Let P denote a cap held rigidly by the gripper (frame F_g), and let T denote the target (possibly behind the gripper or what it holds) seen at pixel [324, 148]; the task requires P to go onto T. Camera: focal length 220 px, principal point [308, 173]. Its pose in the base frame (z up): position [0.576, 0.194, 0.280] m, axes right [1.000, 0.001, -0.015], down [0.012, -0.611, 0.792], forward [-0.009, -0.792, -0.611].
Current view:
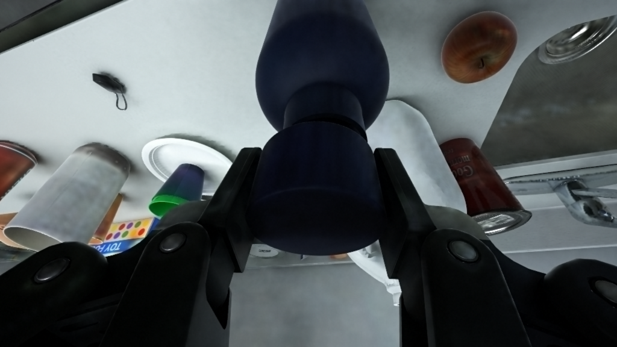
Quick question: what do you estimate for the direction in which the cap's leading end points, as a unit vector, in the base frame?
[0.03, -0.06, -1.00]
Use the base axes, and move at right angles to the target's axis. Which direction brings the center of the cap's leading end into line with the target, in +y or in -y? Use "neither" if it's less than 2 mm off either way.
-y
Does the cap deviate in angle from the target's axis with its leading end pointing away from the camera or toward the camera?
Away
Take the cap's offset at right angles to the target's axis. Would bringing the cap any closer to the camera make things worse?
Yes
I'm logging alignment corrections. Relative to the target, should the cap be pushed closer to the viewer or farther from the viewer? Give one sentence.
It should be pushed farther from the viewer.
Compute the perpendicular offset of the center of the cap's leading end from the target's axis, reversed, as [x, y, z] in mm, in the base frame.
[3.4, -3.3, 0.0]
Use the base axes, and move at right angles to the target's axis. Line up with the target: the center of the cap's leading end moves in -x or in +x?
+x
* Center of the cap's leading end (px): [316, 166]
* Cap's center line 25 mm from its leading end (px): [315, 226]
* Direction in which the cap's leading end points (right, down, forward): [0.04, -0.75, 0.66]
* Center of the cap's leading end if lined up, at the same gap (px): [324, 172]
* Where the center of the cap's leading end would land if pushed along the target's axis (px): [316, 142]
